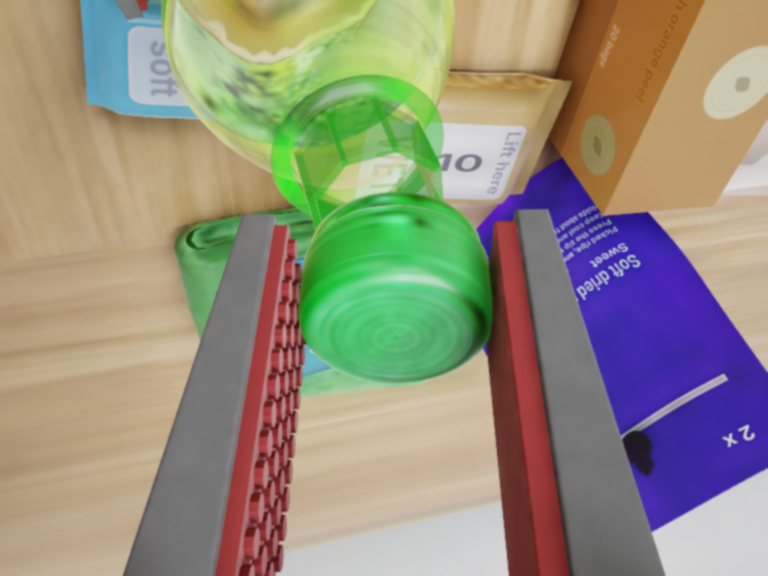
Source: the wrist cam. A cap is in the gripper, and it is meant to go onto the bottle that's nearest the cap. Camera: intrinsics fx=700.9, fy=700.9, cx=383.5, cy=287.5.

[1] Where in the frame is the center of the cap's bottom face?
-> (395, 254)
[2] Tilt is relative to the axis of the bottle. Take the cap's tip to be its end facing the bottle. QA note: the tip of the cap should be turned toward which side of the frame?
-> Left
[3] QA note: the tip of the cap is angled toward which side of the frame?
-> Right
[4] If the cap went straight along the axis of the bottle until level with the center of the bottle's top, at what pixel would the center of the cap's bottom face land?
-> (382, 218)
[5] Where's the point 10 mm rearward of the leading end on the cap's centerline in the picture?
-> (395, 301)
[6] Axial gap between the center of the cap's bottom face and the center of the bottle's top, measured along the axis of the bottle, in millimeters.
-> 9.0 mm
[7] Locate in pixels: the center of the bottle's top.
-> (378, 204)
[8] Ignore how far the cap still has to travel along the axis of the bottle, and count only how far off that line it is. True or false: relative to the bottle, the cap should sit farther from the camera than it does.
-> False
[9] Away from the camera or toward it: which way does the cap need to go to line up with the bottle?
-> toward
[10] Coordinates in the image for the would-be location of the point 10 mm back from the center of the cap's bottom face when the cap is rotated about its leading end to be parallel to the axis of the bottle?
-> (412, 298)
